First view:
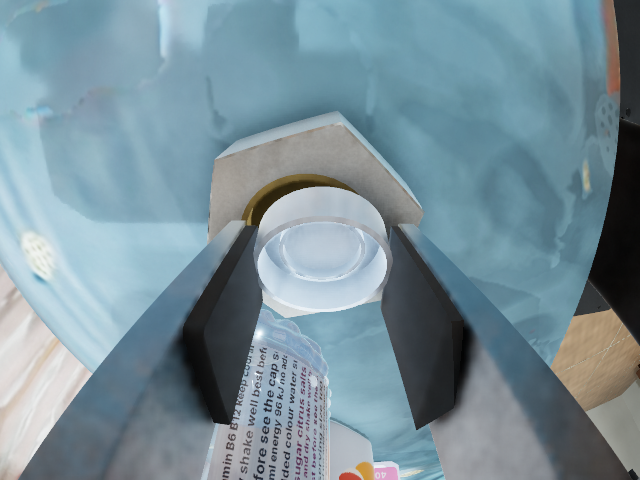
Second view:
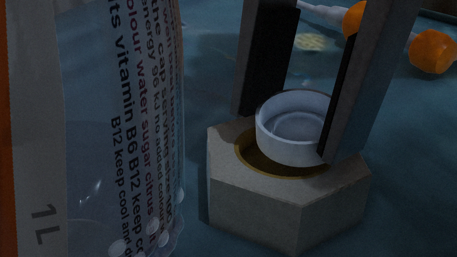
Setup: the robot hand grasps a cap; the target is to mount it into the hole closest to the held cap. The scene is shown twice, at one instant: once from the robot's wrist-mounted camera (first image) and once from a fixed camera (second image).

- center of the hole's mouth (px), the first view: x=307, y=239
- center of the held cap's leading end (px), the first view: x=321, y=238
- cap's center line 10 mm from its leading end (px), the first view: x=322, y=266
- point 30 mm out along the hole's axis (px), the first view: x=300, y=314
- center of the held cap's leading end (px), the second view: x=299, y=138
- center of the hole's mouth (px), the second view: x=284, y=149
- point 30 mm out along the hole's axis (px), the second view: x=292, y=80
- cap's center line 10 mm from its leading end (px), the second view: x=300, y=118
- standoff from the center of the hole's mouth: 5.2 mm
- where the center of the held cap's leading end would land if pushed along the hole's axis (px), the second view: x=298, y=149
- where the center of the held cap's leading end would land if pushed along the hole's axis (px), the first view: x=322, y=229

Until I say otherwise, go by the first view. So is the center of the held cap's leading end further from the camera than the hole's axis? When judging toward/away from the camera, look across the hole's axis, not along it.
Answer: no

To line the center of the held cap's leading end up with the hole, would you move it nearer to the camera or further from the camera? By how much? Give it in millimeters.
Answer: 3.8 mm further

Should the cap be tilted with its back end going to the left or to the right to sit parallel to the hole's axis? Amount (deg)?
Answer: 1.8 degrees left

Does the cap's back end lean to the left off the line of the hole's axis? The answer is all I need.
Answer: no

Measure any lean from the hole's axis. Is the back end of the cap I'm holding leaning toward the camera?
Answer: No.

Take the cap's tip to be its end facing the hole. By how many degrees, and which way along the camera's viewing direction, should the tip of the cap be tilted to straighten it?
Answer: 10.4° away from the camera
